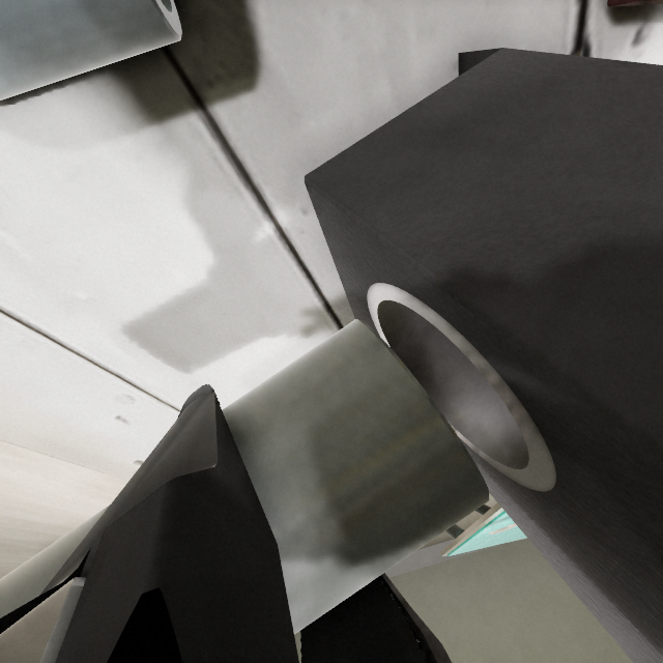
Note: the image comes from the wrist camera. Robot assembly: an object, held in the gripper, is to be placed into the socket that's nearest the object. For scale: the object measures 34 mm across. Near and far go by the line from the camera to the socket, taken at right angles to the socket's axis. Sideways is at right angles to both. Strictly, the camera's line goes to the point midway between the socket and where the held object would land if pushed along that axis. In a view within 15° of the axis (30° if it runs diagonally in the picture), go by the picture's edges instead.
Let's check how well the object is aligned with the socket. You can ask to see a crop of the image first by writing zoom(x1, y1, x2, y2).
zoom(240, 180, 640, 580)
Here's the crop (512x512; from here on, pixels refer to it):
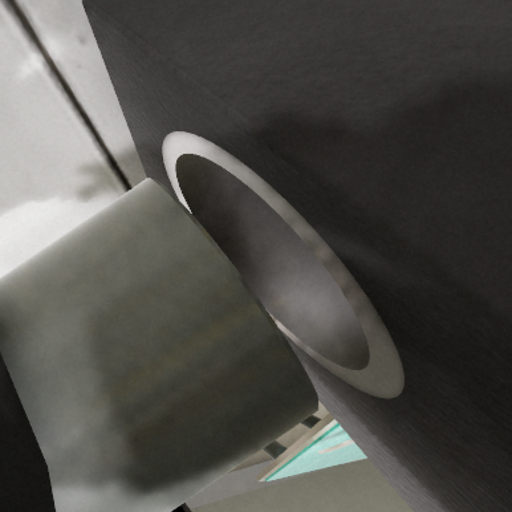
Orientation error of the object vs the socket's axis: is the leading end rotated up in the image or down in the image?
Down
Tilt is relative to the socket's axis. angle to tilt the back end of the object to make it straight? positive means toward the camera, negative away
+3°
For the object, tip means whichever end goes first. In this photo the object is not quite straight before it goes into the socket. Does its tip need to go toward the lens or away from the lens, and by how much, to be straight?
Away from the lens, 3°
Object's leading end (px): [221, 280]
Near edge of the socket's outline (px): [290, 226]
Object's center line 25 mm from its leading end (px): [67, 384]
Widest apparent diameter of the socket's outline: 281 px
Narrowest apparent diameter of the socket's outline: 73 px
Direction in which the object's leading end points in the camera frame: [0.83, -0.56, 0.01]
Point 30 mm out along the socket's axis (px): [76, 386]
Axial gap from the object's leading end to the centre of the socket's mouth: 5.9 mm
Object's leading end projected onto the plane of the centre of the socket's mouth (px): [255, 254]
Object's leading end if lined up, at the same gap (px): [218, 280]
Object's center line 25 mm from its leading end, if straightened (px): [68, 394]
